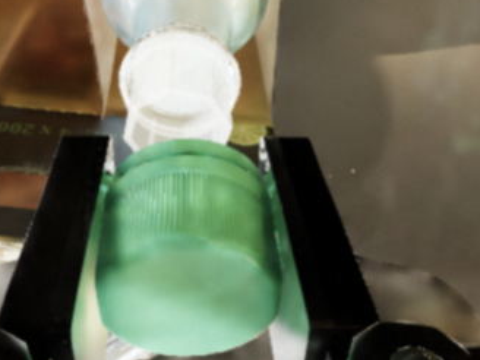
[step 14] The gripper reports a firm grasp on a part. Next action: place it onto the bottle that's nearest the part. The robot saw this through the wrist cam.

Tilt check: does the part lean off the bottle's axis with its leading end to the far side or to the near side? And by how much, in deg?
0°

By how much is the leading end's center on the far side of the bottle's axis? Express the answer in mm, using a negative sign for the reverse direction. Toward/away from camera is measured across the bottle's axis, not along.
-4.0
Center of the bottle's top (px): [177, 133]
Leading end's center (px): [187, 201]
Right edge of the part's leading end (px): [267, 202]
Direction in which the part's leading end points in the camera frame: [-0.03, -0.62, 0.79]
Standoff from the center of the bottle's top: 22.5 mm
